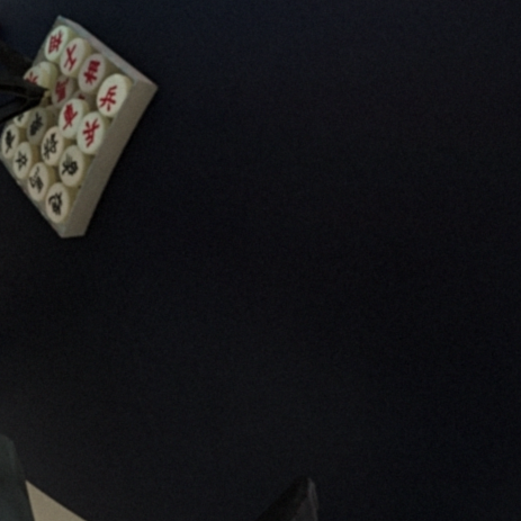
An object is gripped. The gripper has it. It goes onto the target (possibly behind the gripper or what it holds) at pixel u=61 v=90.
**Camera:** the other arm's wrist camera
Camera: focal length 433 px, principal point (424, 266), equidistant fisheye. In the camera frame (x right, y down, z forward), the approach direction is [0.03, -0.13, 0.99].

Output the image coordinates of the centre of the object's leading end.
(38, 87)
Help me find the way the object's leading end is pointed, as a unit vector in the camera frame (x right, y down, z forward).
[0.02, -0.14, 0.99]
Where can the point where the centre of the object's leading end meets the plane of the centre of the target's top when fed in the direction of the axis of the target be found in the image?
(59, 92)
